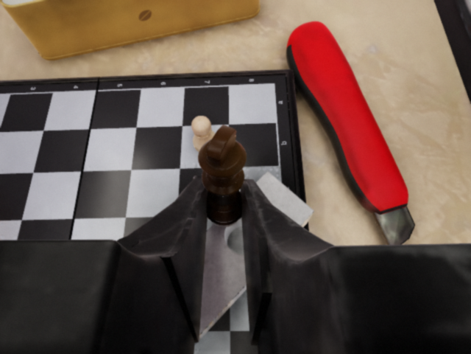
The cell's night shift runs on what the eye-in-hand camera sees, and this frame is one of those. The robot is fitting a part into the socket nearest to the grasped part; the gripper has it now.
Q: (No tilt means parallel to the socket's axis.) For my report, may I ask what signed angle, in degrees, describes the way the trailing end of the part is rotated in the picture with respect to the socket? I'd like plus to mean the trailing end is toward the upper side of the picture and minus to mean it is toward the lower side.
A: +9°
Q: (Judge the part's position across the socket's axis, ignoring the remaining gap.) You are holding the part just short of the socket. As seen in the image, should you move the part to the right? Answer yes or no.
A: Yes
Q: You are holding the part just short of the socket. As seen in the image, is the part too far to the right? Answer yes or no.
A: No
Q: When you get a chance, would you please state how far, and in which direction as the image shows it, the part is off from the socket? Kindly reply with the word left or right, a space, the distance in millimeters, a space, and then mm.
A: left 9 mm
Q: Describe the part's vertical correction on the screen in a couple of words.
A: Move it down
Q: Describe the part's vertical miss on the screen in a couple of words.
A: Too far up
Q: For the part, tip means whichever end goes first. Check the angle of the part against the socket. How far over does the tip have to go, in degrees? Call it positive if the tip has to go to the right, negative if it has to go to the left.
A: +3°
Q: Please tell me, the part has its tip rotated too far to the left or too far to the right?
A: Too far to the left.
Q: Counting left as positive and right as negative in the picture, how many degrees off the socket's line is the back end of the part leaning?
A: -3°
